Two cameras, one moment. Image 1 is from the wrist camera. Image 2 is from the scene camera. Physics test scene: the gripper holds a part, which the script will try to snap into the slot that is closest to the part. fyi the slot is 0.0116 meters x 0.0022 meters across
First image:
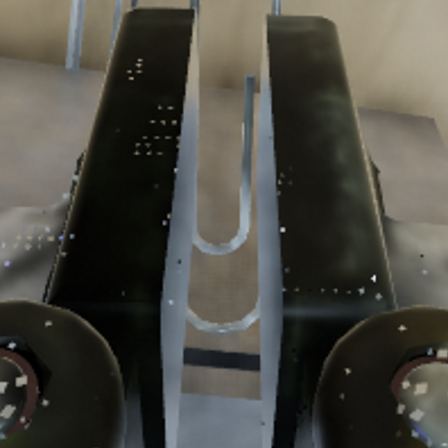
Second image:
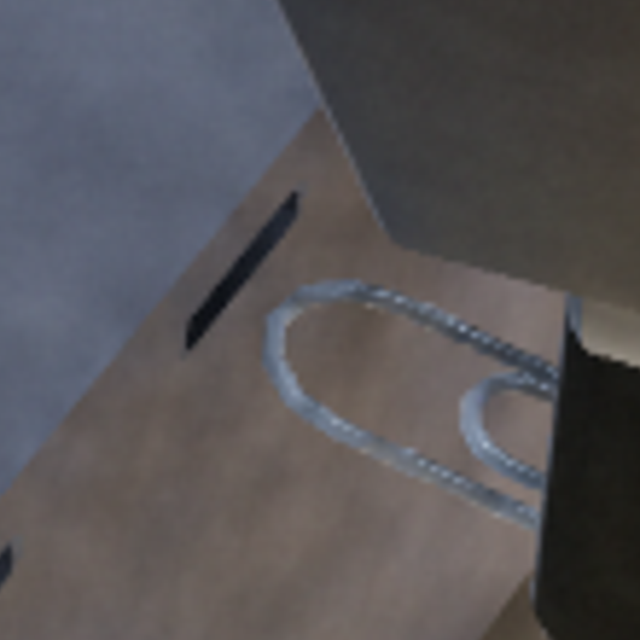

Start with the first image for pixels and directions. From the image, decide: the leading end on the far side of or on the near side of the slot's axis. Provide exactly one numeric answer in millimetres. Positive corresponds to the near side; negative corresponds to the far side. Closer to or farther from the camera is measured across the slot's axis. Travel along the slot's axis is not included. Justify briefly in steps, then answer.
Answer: The first image: leading end at (221, 333), slot at (216, 358)
The second image: leading end at (266, 317), slot at (243, 269)
Let g be the gap along the axis, d the offset away from the first image's camera, and s the offset to the right in the first image
s ≈ -0.2 mm
In the first image it looks 2.7 mm out along the axis: 0.61 g + 0.79 d = 2.7
In the second image it looks 1.9 mm out along the axis: 0.94 g + 0.18 d - 0.29 s = 1.9
Solving: g = 1.5 mm, d = 2.2 mm
Answer: -2.2

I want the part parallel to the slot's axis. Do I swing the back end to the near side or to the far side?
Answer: Near side

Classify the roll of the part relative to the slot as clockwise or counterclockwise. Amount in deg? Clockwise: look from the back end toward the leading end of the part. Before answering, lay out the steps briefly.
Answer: Across its leading end, its midline runs from (192, 333) to (250, 334)
Matched to the slot, that would run from (192, 334) to (249, 333)
So it's rolled about 1° clockwise
Answer: 1° clockwise
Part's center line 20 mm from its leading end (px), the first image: (225, 172)
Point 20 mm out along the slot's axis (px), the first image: (250, 229)
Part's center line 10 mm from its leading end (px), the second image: (454, 405)
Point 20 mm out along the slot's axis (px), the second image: (617, 411)
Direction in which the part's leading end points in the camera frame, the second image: [-0.91, -0.42, -0.03]
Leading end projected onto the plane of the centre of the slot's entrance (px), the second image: (239, 306)
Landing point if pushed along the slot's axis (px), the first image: (218, 342)

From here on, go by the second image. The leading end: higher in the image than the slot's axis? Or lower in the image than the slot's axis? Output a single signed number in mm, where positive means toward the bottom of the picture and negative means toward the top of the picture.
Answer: 1.7

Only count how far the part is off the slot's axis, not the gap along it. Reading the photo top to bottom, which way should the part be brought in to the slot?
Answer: Toward the top
